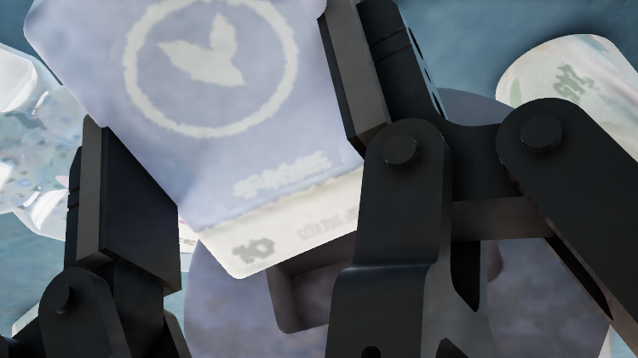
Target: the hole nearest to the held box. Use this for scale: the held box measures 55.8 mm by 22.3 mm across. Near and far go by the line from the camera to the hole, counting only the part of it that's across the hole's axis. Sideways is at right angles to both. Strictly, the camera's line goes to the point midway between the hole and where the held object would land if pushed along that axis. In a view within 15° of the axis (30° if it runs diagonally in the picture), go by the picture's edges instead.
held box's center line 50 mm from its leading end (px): (213, 49)
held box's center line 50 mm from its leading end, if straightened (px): (234, 91)

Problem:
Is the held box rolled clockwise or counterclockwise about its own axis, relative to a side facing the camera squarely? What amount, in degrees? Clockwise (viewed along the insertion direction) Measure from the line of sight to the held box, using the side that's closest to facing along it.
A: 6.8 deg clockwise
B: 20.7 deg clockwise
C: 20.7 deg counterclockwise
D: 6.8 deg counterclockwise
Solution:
B

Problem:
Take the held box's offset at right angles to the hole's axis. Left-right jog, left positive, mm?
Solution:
-2.9 mm
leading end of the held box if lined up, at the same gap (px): (353, 229)

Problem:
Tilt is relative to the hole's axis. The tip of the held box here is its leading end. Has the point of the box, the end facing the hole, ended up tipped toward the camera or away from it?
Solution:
Toward the camera

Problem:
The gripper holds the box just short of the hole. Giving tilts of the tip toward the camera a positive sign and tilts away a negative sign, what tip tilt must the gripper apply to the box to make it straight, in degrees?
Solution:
-20.2°
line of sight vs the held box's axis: 55.2 deg
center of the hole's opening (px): (375, 260)

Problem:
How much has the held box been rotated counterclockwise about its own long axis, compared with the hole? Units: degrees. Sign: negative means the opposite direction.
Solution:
0.7

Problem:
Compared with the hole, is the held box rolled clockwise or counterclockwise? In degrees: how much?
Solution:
counterclockwise, 0.7 deg
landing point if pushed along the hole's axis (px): (352, 249)

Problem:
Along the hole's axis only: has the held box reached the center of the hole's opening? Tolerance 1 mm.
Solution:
no

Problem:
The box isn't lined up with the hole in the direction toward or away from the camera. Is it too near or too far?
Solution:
Too far
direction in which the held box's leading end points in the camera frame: [0.48, 0.70, 0.52]
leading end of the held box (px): (329, 218)
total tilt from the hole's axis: 20.3 deg
